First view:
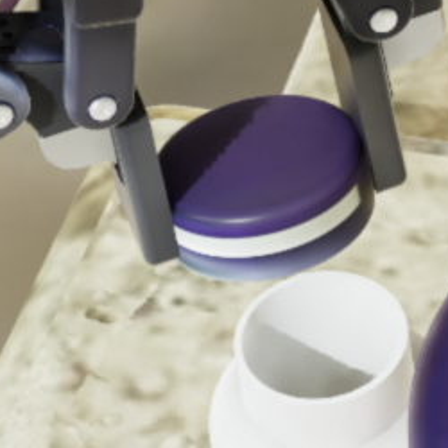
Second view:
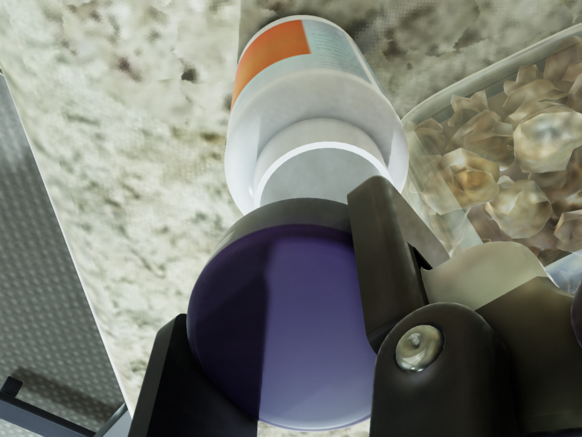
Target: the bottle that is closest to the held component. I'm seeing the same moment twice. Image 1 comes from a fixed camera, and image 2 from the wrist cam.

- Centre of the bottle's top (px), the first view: [320, 336]
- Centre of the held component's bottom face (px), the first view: [270, 216]
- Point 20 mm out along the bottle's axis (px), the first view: [308, 267]
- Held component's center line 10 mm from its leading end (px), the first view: [259, 173]
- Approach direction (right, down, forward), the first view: [0.13, 0.71, 0.70]
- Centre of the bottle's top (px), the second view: [324, 208]
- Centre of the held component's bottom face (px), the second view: [309, 296]
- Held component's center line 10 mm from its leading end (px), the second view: [305, 325]
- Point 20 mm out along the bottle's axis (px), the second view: [333, 255]
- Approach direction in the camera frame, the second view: [-0.04, -0.50, 0.86]
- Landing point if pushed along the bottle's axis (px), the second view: [299, 210]
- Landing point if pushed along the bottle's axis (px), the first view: [291, 331]
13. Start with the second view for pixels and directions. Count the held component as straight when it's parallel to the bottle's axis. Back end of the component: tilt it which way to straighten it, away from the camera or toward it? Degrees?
Away from the camera, 9.4°
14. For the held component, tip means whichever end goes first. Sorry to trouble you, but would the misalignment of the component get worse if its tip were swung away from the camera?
Yes
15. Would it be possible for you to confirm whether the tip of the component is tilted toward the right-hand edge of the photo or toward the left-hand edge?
It is tilted toward the right-hand edge.
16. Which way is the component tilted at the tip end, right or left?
Right
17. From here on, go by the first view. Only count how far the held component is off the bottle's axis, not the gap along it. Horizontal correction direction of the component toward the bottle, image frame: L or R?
R
